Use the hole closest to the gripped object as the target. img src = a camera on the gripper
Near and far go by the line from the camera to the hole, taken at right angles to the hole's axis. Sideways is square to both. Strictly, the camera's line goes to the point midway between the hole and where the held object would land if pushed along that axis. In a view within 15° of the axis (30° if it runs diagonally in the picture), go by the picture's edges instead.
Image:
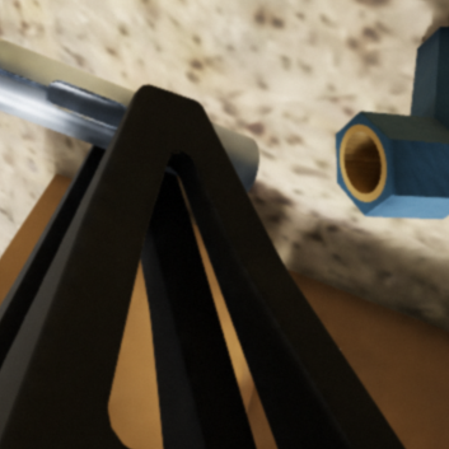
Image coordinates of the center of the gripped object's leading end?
[242, 166]

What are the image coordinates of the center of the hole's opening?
[361, 162]

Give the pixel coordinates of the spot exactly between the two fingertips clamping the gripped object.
[150, 113]

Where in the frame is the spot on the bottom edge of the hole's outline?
[364, 194]

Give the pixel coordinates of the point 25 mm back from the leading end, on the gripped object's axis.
[142, 128]

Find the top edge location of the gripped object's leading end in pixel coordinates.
[248, 137]

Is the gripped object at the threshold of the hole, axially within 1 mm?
No

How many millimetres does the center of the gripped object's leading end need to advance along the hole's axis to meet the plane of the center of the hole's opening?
30.4 mm

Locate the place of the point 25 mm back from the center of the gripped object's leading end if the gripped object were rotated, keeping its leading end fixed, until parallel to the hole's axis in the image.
[135, 160]

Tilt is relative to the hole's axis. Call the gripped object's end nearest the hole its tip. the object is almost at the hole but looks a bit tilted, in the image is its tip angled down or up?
its tip is angled down.

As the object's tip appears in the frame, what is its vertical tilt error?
Tip tilted down

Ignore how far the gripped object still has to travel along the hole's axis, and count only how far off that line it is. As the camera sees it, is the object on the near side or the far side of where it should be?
the far side

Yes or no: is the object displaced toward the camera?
No
